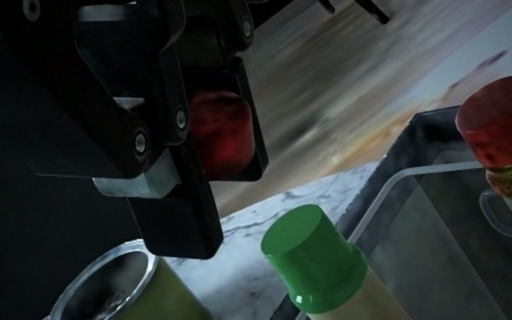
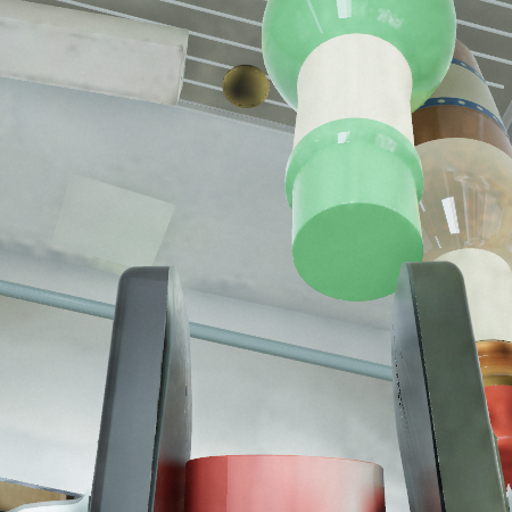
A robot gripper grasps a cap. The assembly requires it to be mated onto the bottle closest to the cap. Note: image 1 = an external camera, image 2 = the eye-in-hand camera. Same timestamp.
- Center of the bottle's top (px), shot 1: (290, 229)
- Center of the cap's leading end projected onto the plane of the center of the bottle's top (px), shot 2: (291, 264)
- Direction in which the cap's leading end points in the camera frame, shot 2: [0.03, -0.90, 0.43]
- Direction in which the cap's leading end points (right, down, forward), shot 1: [0.11, 0.78, 0.61]
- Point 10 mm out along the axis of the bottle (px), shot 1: (272, 204)
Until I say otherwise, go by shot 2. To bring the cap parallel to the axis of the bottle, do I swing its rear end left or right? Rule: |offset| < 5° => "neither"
neither
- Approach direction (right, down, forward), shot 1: [0.55, 0.74, 0.39]
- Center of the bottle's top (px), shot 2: (357, 254)
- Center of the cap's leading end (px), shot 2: (284, 465)
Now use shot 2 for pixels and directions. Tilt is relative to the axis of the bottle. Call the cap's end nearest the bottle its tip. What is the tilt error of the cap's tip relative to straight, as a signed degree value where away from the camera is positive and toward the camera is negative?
-29°
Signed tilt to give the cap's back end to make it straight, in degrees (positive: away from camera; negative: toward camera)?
-29°
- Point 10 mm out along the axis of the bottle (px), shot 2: (360, 297)
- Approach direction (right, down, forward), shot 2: [0.07, -0.58, 0.81]
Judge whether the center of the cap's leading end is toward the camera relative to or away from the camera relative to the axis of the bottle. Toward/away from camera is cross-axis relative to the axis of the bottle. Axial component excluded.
Away
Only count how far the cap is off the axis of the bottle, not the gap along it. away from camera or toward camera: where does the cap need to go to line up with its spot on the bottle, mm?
toward camera, 2 mm
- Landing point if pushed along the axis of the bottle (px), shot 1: (285, 252)
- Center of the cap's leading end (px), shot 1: (209, 153)
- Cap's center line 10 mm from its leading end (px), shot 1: (204, 123)
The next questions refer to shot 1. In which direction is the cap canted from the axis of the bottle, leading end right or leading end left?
Left
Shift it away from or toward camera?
Away
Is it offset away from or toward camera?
Toward
